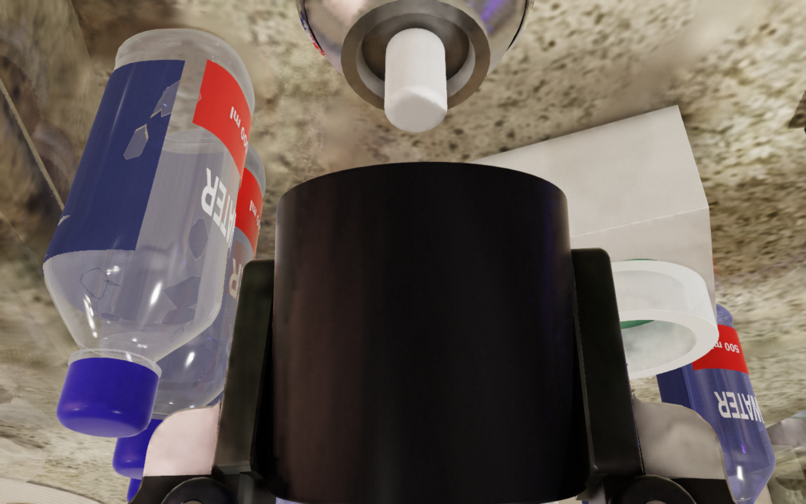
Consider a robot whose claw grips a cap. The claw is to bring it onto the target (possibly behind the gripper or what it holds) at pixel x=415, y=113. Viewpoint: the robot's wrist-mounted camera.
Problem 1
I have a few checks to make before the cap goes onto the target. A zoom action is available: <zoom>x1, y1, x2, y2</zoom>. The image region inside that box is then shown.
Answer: <zoom>190, 70, 620, 500</zoom>
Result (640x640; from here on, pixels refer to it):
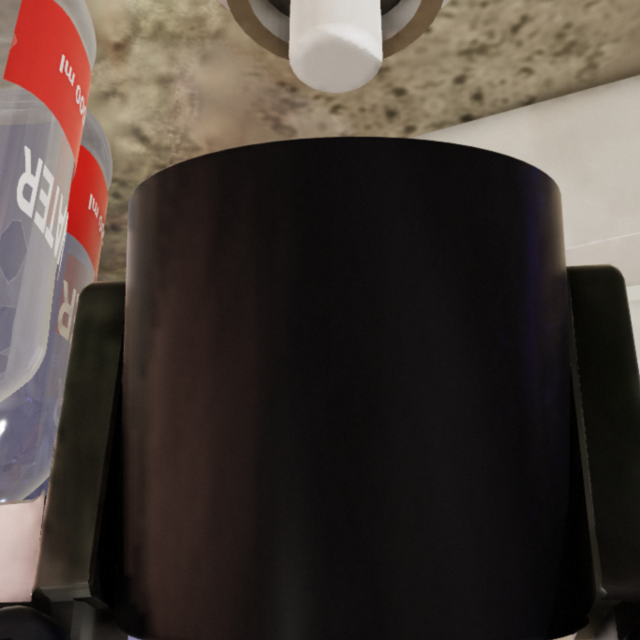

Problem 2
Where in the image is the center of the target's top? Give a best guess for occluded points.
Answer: (335, 65)

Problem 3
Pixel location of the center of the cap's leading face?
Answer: (343, 211)

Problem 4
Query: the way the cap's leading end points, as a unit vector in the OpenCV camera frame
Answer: [-0.01, -0.97, 0.23]

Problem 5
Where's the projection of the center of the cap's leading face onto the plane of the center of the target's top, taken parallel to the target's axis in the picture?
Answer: (342, 93)

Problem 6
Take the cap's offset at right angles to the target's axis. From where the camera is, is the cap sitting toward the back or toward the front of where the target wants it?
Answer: back

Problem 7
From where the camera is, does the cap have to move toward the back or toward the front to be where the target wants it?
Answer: front

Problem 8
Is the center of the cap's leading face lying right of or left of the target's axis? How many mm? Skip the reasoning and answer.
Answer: Right, 0.8 mm

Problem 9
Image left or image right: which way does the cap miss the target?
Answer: Image right

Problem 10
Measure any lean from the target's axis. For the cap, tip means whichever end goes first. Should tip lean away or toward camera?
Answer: away

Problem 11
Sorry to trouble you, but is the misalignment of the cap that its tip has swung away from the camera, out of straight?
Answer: No

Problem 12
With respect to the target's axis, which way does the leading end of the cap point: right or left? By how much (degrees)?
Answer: 0°

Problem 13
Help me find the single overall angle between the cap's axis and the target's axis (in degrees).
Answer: 19°
